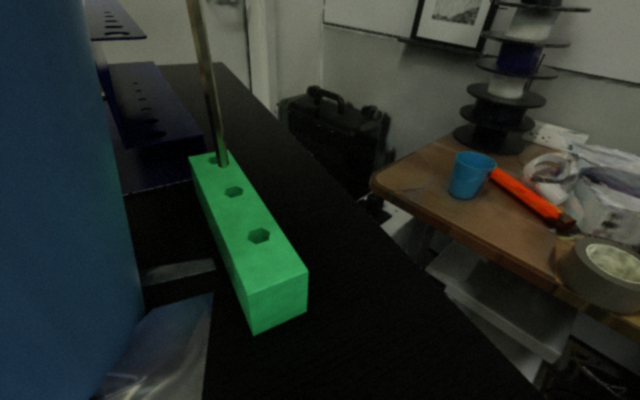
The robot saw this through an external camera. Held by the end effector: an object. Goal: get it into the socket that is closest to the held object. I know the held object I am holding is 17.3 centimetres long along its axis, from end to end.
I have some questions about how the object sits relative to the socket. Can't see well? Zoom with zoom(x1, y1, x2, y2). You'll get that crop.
zoom(140, 90, 290, 240)
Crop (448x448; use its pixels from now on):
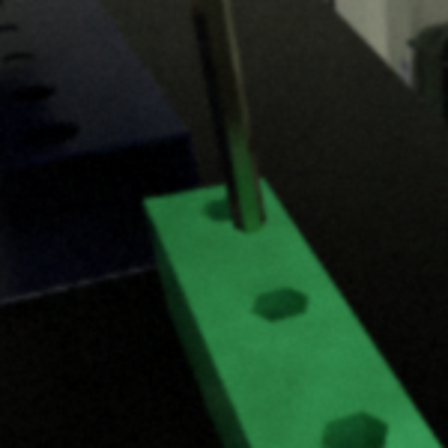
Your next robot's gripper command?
Shift the object 3 mm right and 2 mm farther from the camera. Then slide it straight in.
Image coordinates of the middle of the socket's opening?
[280, 304]
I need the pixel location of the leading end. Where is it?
[250, 228]
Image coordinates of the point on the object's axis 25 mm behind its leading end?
[228, 54]
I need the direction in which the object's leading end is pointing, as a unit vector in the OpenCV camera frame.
[-0.07, 0.81, 0.58]
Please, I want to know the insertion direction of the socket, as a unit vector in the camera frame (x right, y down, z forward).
[-0.05, 0.80, 0.60]
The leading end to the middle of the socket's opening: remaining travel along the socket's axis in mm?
15 mm
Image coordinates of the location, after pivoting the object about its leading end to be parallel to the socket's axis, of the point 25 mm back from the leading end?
[222, 55]
